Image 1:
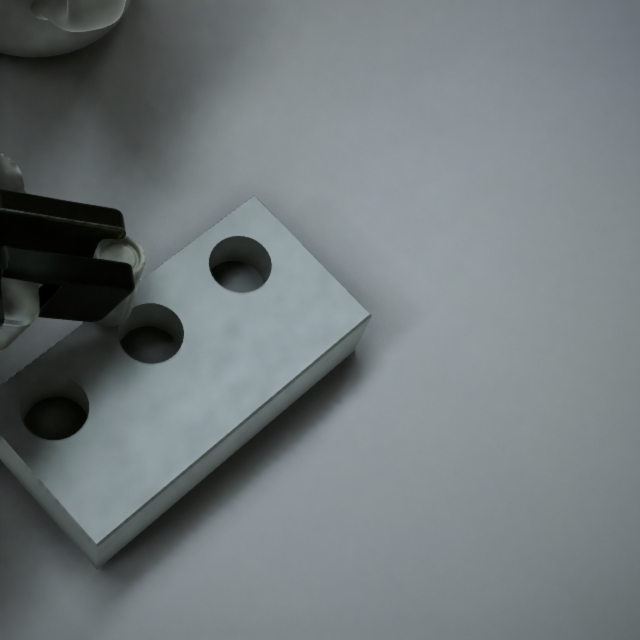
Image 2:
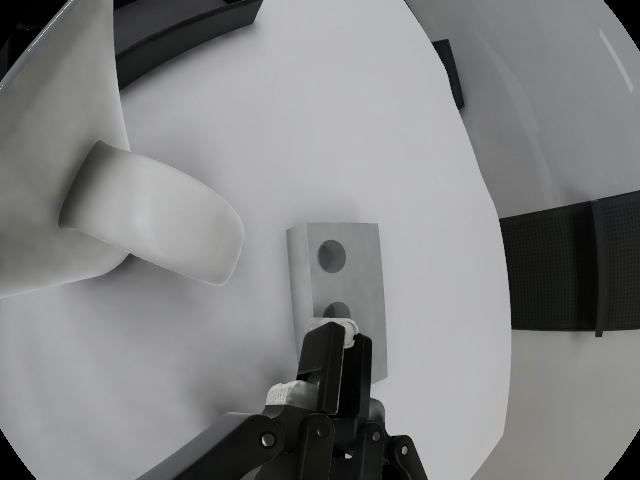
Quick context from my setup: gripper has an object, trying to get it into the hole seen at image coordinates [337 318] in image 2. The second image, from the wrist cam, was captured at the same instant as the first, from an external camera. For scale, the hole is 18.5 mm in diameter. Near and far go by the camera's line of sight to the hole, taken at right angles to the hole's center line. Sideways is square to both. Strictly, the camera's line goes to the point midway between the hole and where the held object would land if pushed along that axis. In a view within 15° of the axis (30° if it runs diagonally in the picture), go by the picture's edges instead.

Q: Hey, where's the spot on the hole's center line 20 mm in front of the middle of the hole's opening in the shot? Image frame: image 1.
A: (154, 304)
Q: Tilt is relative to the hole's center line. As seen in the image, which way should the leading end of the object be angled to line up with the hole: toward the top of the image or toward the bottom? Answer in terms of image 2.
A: top
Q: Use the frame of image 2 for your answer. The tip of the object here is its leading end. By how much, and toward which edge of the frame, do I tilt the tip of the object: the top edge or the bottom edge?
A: 7.6° toward the top edge
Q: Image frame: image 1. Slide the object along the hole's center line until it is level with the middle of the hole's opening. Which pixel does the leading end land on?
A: (106, 306)
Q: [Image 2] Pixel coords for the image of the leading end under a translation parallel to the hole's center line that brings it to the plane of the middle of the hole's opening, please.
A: (315, 330)
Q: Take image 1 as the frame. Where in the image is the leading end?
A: (106, 304)
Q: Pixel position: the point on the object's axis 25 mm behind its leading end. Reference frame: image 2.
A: (343, 333)
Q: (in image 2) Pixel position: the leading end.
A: (316, 330)
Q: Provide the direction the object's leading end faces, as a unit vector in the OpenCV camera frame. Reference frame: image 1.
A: [-0.28, 0.45, 0.85]
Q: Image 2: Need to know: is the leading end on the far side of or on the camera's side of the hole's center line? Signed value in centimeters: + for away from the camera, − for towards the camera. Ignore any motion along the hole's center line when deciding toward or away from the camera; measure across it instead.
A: -1.10
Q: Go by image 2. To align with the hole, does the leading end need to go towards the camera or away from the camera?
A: away
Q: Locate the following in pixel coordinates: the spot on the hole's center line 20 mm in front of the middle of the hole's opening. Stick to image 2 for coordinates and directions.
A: (359, 323)
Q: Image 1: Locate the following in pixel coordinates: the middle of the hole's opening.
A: (151, 333)
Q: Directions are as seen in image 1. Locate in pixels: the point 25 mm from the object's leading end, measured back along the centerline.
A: (119, 260)
